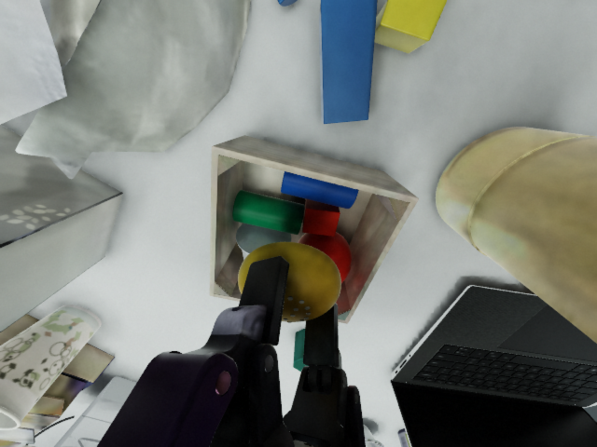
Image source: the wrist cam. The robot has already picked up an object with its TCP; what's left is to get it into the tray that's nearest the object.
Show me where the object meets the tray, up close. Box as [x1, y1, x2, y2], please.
[190, 50, 520, 380]
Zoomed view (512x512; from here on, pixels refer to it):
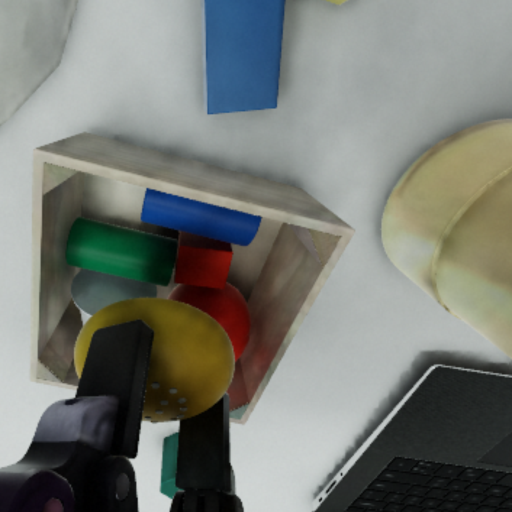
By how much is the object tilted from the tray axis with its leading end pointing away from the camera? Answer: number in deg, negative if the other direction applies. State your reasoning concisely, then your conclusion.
Leading end at [155, 350]
20 mm back along its center line: [150, 393]
If it were straight, that would be at [151, 389]
The difference has a component of 4.9 px further from the camera
At about 1.77 px/mm, that's 4.9 / 1.77 = 2.8 mm
Its tail end leans asin(2.8 / 20) = 8° that way, so its leading end points nearer to the camera
So: -8
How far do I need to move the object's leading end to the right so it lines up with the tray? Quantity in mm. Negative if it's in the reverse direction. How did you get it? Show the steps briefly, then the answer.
Leading end at [155, 350], tray at [164, 320]
Gap along the axis ≈ 19.8 mm
Pushed straight in, it lands at [159, 321]
Its miss has a component of 5.2 px to the left
Scale that way ≈ 2.06 px/mm
Offset = 5.2 / 2.06 = 2.5 mm
So: 2.5
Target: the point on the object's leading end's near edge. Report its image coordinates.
[160, 295]
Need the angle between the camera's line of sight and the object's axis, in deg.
53
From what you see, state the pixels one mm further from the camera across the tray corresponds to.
1.6
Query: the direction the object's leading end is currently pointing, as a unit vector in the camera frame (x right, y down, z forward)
[0.07, -0.61, 0.79]
